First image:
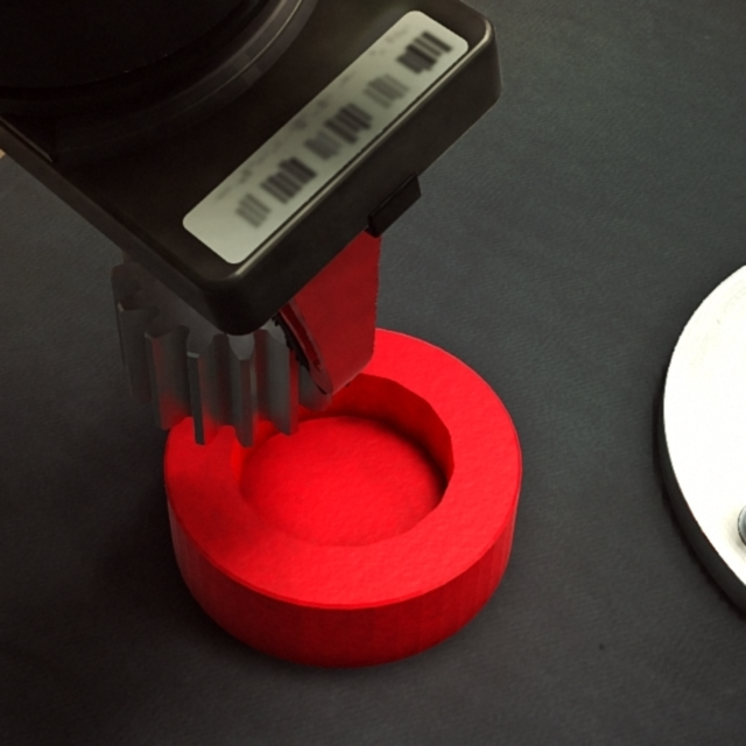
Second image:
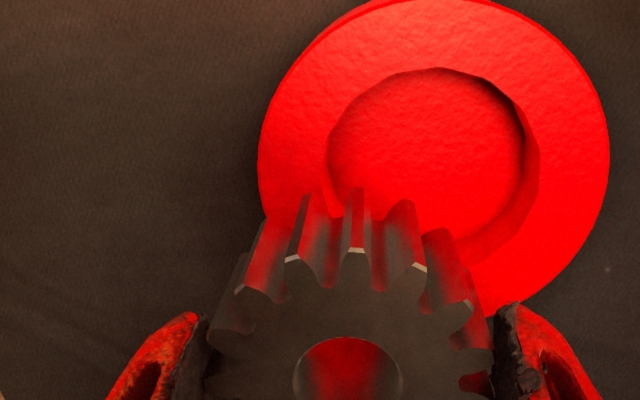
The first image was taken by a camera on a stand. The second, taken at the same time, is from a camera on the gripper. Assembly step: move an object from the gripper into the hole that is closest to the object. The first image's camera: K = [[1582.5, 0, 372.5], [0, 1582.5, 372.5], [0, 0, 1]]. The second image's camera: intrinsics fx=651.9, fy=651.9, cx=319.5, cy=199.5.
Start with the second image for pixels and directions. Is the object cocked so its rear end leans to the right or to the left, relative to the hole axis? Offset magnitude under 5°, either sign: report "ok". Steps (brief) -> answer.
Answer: Leading end at (351, 297)
20 mm back along its center line: (348, 362)
If it were straight, that would be at (346, 362)
The difference has a component of 2.2 px to the right
At about 6.63 px/mm, that's 2.2 / 6.63 = 0.3 mm
Its rear end leans asin(0.3 / 20) = 1° that way, so its leading end points to the left
Answer: ok

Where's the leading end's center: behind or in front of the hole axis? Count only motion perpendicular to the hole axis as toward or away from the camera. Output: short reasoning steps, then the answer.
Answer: The second image: leading end at (351, 297), hole at (428, 176)
The first image: leading end at (235, 361), hole at (343, 455)
Let g be the gap along the axis, d the offset away from the second image's camera, and s the offset to the right in the second image
s ≈ -15.9 mm
In the second image it looks 18.1 mm out along the axis: 0.32 g + 0.93 d + 0.17 s = 18.1
In the first image it looks 17.9 mm out along the axis: 0.62 g - 0.57 d - 0.54 s = 17.9
Solving: g = 27.0 mm, d = 13.1 mm
Answer: behind
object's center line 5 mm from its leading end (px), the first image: (234, 343)
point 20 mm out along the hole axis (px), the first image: (343, 391)
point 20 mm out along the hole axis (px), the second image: (436, 211)
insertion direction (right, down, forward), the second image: [0.09, -0.35, 0.93]
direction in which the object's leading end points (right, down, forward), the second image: [0.07, -0.35, 0.94]
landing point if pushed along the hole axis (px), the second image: (356, 237)
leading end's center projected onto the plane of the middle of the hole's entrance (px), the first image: (242, 448)
